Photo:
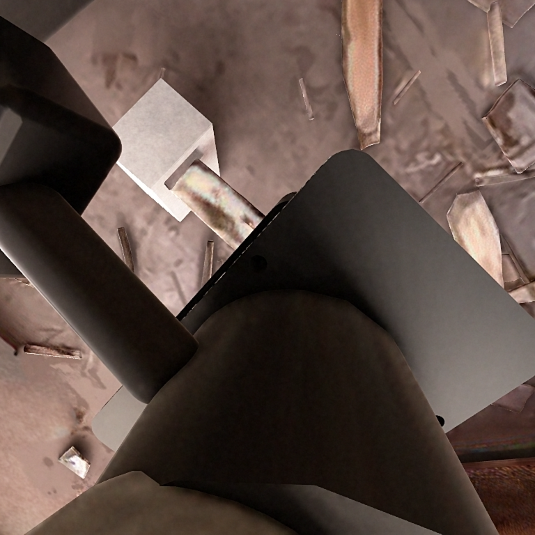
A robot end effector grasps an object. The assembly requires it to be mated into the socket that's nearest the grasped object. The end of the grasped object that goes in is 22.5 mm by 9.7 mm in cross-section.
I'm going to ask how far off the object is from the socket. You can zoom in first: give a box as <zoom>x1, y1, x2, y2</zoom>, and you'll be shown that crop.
<zoom>120, 100, 280, 260</zoom>
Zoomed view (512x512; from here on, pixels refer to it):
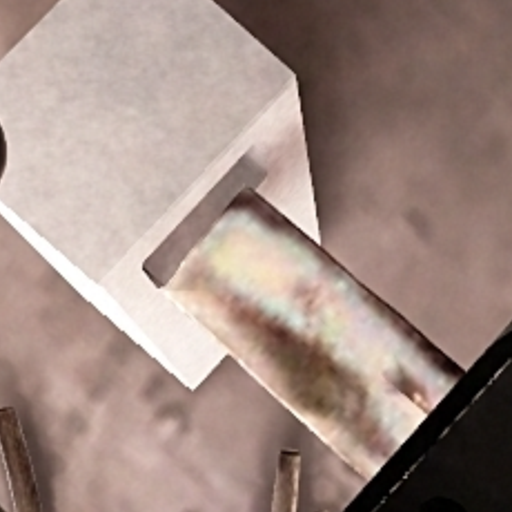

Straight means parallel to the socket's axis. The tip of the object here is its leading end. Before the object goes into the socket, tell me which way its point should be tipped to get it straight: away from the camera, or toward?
Away

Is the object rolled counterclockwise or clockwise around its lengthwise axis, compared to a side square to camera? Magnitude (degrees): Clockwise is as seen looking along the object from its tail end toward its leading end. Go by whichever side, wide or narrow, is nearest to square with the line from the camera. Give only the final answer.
4.9° clockwise
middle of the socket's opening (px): (208, 217)
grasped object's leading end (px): (205, 239)
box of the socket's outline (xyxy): [139, 135, 269, 292]
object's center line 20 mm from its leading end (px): (302, 323)
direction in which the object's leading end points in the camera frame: [-0.76, -0.65, -0.09]
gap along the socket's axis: 1.9 mm
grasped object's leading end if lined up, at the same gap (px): (217, 225)
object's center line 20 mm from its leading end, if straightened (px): (300, 323)
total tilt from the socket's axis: 2.9°
